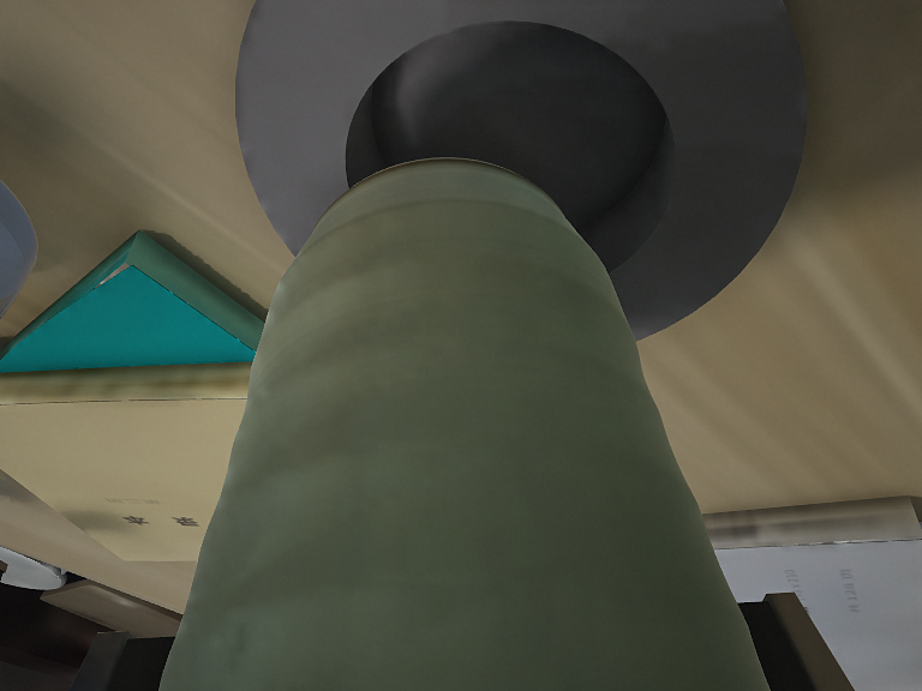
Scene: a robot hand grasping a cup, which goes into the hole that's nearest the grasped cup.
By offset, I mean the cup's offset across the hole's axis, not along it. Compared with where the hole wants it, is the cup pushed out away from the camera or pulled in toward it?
Pushed out
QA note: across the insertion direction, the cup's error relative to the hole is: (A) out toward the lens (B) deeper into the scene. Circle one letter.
B
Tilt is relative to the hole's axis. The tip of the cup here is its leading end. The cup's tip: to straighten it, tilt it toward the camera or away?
Toward, by 2°.
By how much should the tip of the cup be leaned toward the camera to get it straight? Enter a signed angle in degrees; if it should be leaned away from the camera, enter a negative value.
2°
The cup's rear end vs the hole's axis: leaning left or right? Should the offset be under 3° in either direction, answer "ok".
Right
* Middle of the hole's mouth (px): [504, 186]
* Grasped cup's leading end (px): [440, 265]
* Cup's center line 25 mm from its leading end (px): [444, 341]
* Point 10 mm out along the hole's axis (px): [499, 212]
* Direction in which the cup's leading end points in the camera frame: [-0.06, -0.74, 0.67]
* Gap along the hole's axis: 10.5 mm
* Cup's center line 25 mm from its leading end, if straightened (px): [421, 342]
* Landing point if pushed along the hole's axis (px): [446, 238]
